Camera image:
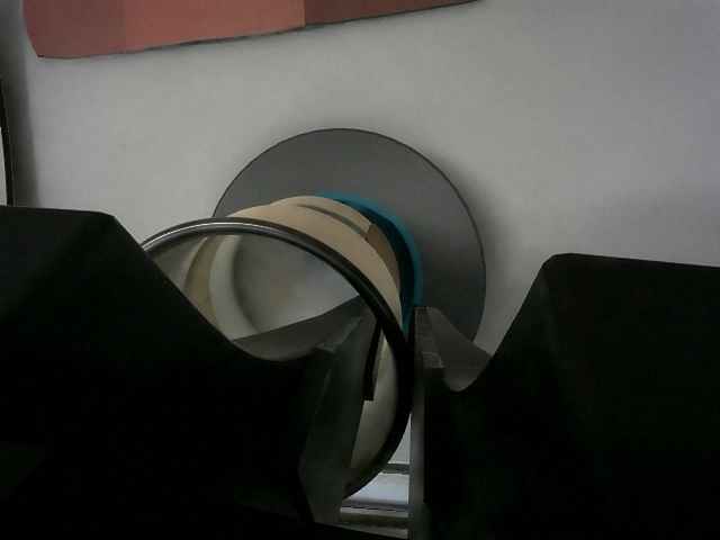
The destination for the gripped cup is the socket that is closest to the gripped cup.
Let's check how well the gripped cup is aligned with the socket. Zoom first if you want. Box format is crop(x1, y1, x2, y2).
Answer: crop(170, 160, 480, 470)
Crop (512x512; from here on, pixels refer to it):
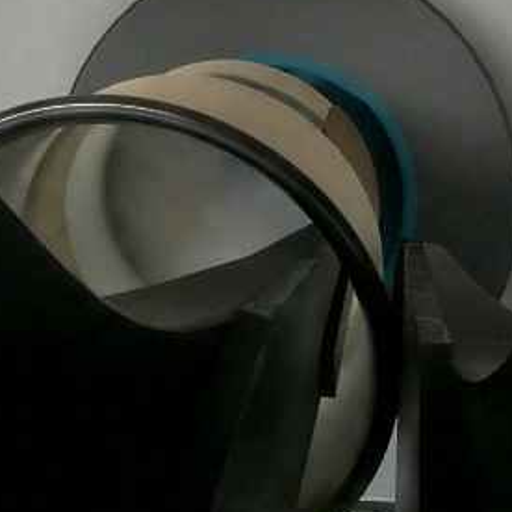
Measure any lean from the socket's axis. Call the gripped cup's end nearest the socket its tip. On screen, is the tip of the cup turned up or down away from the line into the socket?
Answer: up
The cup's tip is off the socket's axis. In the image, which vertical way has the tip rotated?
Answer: Up
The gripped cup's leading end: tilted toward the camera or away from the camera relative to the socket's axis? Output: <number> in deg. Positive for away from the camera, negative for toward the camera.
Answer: 5
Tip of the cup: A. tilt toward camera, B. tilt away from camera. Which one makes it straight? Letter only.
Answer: A
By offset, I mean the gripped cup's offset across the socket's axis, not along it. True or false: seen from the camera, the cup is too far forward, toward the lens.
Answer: False
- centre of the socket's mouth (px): (266, 198)
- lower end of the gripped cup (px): (235, 196)
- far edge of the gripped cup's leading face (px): (115, 226)
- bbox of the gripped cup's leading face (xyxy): [108, 63, 368, 316]
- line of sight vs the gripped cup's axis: 22°
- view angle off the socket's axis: 19°
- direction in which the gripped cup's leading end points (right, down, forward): [0.11, -0.29, 0.95]
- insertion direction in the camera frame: [0.25, -0.06, 0.97]
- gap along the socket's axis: 0.013 m
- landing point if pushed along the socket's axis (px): (253, 192)
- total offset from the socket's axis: 0.004 m
